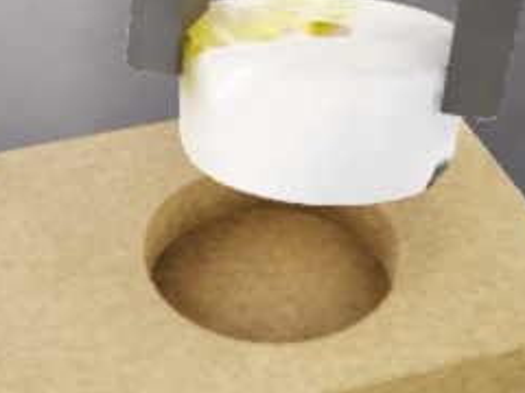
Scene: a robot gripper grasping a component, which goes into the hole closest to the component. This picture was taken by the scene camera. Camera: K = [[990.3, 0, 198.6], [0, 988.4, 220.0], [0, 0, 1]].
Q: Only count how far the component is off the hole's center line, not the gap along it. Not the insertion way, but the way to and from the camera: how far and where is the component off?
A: 2.3 mm too far from the camera
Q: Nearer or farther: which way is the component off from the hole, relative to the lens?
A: Farther
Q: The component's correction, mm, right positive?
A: -6.0 mm
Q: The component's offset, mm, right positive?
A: 6.0 mm
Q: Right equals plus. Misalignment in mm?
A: 6.0 mm
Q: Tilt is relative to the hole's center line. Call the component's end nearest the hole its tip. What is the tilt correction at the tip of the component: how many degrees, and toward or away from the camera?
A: 15° away from the camera
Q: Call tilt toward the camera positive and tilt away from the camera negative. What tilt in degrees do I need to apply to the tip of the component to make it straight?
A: -15°
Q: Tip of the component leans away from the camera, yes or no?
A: No
